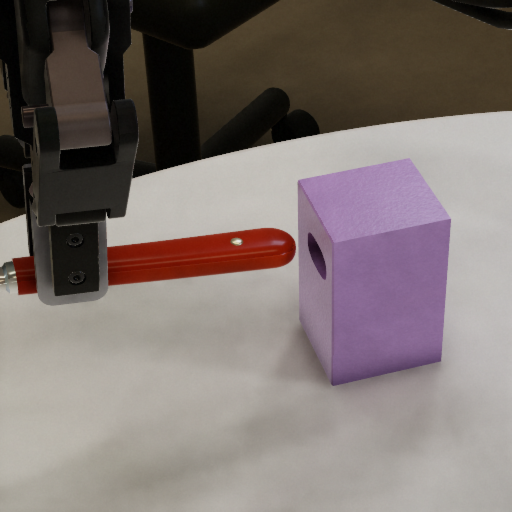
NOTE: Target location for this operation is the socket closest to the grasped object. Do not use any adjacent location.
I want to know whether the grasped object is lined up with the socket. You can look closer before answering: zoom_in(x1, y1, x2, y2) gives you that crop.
zoom_in(60, 100, 360, 400)
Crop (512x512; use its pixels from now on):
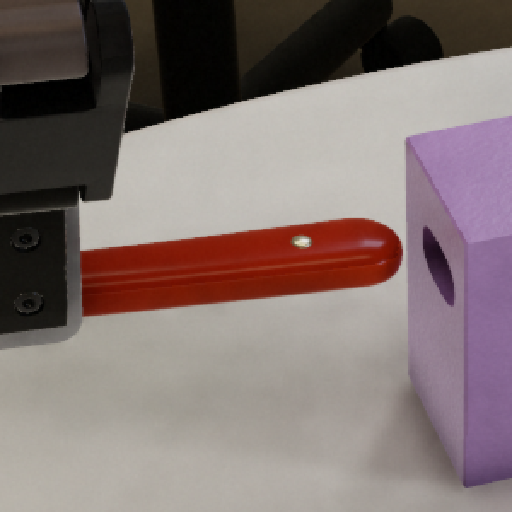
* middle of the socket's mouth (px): (438, 266)
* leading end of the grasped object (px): (400, 246)
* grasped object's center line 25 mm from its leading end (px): (275, 264)
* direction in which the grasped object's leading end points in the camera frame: [0.96, -0.14, 0.24]
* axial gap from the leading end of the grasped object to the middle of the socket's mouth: 7.1 mm
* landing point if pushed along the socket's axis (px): (435, 239)
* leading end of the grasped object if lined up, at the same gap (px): (403, 273)
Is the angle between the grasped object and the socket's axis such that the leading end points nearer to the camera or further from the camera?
further
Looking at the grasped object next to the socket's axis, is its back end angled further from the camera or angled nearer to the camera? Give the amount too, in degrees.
1.9 degrees nearer
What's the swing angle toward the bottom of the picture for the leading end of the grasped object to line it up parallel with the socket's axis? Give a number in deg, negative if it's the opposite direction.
-3.3
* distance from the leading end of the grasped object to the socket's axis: 5.5 mm
